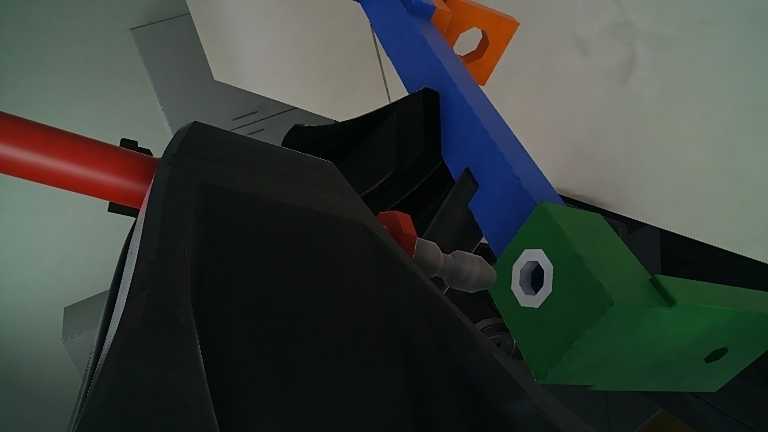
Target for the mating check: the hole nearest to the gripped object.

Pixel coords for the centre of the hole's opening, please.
[531, 278]

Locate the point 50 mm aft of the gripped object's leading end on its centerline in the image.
[179, 191]

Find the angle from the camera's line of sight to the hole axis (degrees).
47 degrees

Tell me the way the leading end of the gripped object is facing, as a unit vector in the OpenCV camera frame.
[0.85, 0.26, 0.46]

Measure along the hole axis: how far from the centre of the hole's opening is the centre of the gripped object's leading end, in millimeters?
17.2 mm

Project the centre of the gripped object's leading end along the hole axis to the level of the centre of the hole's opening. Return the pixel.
[567, 288]

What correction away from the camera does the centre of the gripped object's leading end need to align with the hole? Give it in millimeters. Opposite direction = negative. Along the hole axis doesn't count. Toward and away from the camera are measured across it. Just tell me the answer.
9.2

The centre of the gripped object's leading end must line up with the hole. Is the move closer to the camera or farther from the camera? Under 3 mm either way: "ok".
Farther

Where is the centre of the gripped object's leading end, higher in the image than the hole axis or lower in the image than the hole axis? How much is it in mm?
Lower, 1.1 mm

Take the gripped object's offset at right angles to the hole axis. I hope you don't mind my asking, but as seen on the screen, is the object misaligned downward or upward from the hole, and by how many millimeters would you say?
Downward, 1.1 mm

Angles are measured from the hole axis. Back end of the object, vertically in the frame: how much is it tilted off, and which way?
6°, up

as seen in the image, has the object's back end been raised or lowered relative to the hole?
it's been raised.

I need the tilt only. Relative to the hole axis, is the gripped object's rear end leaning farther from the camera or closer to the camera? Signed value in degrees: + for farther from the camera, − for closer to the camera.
-1
